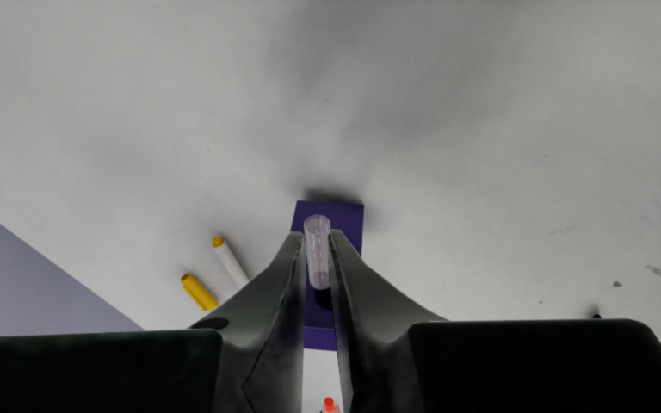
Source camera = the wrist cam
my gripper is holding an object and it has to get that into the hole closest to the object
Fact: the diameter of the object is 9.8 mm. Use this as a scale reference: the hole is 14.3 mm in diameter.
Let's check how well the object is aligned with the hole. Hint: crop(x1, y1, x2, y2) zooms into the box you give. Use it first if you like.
crop(230, 220, 370, 360)
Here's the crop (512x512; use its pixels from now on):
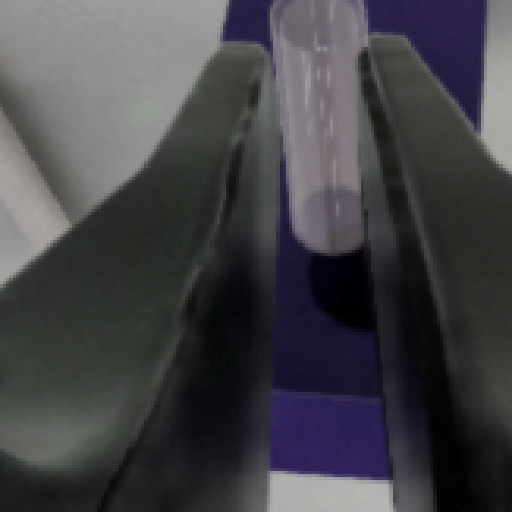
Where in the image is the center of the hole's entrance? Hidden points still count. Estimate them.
(371, 274)
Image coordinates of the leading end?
(334, 217)
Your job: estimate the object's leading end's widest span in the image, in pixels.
86 px
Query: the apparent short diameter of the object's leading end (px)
72 px
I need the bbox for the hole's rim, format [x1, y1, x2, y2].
[308, 220, 433, 331]
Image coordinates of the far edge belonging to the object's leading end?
(333, 182)
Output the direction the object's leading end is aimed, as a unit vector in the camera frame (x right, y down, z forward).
[0.03, 0.70, 0.71]
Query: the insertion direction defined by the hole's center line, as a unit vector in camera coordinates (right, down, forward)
[0.02, 0.69, 0.72]
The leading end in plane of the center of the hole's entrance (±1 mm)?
no
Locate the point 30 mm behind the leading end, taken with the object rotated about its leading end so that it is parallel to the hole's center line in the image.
(324, 47)
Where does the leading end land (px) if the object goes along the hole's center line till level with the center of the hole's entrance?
(335, 243)
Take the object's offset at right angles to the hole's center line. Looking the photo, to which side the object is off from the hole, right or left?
Left
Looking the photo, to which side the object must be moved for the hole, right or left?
Right
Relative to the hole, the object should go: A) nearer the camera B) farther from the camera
A
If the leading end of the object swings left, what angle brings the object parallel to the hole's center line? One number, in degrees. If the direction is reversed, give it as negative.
1
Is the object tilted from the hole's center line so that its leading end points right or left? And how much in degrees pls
right, 1°
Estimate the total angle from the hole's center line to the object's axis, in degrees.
1°
